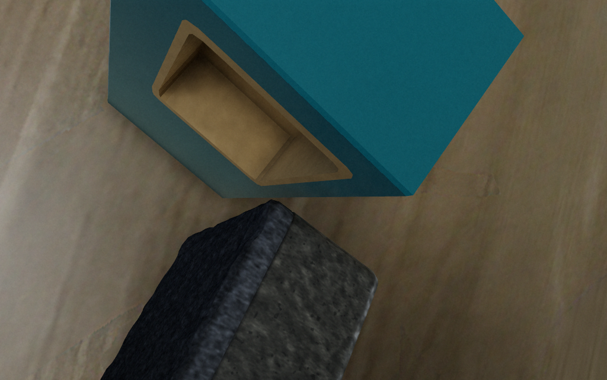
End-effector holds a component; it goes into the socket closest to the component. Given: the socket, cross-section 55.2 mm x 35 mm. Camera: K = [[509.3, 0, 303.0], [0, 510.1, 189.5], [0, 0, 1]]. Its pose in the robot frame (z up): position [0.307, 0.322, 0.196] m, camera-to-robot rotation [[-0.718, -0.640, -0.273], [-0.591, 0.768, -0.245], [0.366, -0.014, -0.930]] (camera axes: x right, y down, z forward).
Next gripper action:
Swing the component's tail end 8° left and 15° away from the camera, pivoting on its leading end. Move the component 25 mm left and 14 mm toward the camera. Then guide it straight in.
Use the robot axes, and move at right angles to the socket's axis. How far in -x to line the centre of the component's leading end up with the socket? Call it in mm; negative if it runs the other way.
-28
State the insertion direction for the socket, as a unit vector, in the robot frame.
[0.00, -1.00, 0.00]
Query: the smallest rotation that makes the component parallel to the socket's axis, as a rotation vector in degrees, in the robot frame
[-16, 0, -5]
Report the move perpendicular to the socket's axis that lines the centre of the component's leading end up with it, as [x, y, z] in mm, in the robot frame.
[27.7, 0.0, 8.3]
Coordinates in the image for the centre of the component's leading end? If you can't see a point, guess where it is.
(274, 249)
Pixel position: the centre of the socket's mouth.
(232, 125)
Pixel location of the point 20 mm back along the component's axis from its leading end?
(236, 325)
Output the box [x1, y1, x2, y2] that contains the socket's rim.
[156, 28, 343, 181]
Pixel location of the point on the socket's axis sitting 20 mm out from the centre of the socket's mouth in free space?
(172, 196)
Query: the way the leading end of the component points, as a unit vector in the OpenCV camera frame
[0.40, -0.79, 0.47]
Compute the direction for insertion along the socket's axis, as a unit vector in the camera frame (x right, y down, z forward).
[0.59, -0.77, 0.24]
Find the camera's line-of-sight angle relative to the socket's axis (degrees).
75
